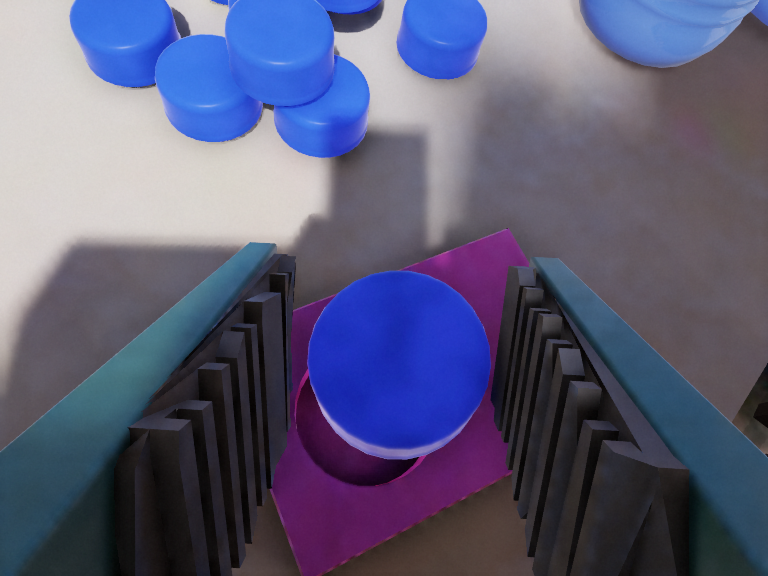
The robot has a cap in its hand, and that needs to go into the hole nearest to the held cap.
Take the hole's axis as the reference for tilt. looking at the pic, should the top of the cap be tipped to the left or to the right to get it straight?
right

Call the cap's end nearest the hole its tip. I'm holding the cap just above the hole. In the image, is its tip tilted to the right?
Yes

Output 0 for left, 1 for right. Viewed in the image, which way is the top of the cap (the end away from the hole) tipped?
0

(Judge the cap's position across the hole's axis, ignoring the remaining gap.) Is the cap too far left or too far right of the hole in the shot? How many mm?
Right, 2.3 mm

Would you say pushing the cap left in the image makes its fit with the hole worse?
No

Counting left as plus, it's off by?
-2.3 mm

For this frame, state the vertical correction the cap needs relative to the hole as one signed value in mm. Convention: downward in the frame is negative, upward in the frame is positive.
-2.2 mm

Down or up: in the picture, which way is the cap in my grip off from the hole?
up

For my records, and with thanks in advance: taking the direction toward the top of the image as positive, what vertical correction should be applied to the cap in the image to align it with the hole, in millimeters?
-2.2 mm
